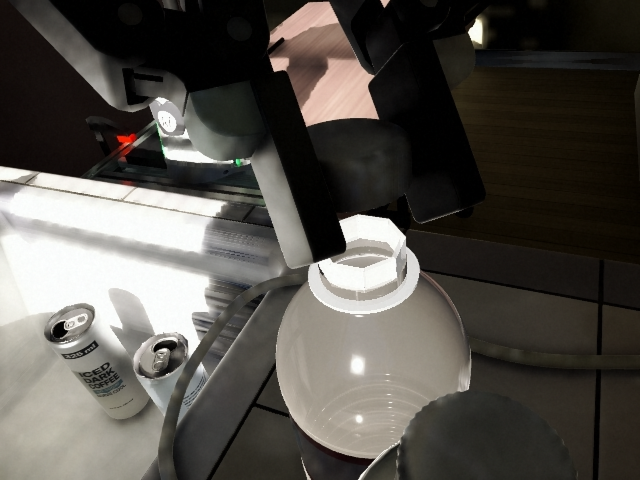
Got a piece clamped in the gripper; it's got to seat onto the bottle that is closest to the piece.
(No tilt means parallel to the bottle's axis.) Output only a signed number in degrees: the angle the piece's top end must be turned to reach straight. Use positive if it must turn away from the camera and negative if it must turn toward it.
-7

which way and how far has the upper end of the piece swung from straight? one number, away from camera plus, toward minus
+7°

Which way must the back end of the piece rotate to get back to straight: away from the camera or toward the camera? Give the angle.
Toward the camera, 7°

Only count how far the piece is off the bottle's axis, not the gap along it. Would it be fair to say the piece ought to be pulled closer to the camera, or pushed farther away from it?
pushed

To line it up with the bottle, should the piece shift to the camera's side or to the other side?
the other side

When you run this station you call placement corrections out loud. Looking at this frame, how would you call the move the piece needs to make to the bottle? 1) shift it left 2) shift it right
2

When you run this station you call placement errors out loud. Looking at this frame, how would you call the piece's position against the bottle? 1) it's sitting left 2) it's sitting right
1
